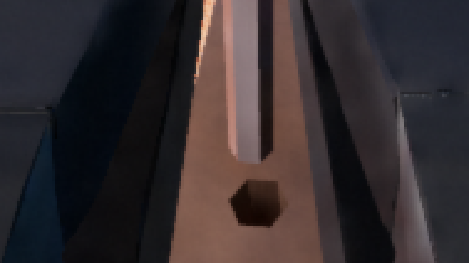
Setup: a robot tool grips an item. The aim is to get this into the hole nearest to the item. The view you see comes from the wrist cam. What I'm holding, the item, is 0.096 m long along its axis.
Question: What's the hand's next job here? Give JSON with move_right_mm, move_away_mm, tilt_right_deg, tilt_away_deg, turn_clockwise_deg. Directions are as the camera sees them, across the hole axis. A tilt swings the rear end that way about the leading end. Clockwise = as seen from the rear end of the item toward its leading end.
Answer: {"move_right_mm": -0.1, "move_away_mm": -0.2, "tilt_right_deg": -5, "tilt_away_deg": -6, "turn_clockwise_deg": 0}
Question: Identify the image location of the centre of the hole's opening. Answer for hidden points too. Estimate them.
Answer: [258, 202]
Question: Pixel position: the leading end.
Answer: [251, 150]
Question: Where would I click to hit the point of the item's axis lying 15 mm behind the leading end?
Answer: [250, 79]
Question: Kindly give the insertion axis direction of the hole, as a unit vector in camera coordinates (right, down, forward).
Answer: [0.11, 0.66, 0.75]
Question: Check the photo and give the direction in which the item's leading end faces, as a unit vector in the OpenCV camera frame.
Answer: [0.02, 0.74, 0.67]
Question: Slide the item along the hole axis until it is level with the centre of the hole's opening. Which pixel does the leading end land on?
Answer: [259, 202]
